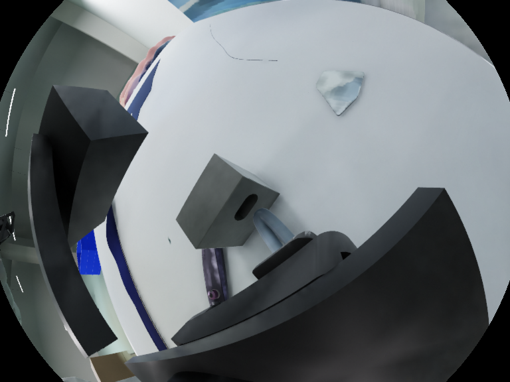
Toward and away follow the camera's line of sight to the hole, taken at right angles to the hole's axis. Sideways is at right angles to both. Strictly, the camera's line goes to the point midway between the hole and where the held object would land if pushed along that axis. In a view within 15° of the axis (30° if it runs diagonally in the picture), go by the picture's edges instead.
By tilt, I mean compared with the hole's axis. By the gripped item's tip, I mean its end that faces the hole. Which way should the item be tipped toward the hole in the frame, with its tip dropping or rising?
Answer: dropping
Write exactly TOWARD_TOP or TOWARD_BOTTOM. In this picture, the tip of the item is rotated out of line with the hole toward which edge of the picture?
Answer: TOWARD_TOP
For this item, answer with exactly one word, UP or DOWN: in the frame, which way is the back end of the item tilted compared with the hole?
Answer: DOWN
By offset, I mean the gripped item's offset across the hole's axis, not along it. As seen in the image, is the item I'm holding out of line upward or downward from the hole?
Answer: upward
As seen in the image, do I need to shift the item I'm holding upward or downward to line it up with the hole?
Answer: downward
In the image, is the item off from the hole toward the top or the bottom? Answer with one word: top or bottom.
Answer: top
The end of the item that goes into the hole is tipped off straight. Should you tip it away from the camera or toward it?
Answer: away
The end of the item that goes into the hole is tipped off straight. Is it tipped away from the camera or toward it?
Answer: toward
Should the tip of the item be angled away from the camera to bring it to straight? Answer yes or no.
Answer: yes
